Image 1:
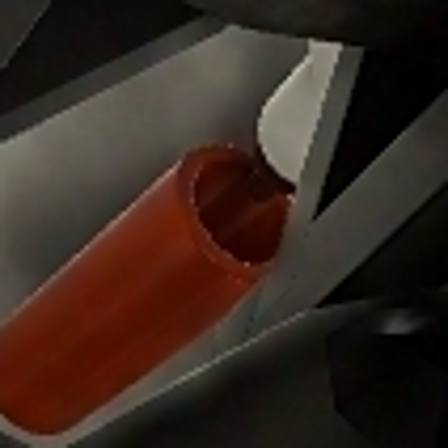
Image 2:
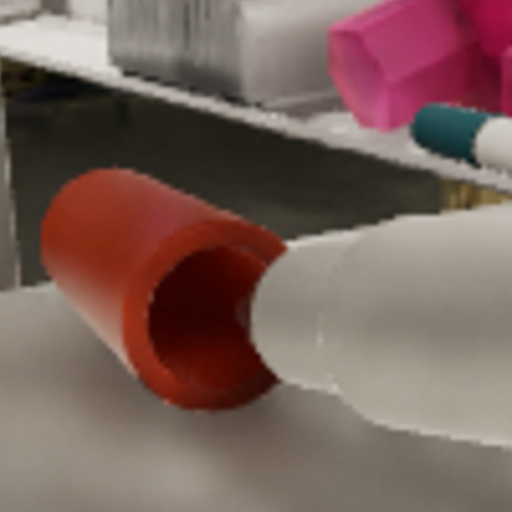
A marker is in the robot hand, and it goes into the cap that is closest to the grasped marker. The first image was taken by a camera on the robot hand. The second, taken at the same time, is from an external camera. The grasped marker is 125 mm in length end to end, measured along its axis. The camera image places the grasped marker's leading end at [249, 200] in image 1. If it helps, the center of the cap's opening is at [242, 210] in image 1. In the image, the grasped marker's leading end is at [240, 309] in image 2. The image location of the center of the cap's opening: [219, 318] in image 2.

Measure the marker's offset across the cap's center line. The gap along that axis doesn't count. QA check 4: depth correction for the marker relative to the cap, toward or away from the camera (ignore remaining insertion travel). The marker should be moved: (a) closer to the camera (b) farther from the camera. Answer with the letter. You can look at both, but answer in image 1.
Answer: b
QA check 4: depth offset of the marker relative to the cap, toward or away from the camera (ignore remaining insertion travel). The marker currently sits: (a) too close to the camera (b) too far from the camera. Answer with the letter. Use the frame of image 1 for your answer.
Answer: a
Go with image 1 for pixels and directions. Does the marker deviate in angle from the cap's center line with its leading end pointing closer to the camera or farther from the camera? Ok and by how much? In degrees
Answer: Farther, 12°
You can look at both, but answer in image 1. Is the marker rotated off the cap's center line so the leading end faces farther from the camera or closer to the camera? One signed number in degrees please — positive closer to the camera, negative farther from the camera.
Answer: -12
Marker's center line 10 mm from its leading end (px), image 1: [295, 152]
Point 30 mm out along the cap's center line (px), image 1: [436, 54]
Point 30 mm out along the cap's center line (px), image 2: [349, 413]
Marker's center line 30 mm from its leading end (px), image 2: [441, 325]
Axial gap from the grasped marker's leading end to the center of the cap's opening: 2.8 mm
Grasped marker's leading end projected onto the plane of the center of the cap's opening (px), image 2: [230, 302]
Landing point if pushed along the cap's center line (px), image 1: [232, 213]
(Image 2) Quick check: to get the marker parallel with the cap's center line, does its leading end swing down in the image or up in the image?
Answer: Up
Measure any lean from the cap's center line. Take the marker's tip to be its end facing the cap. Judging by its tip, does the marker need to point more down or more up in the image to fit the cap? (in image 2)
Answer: up
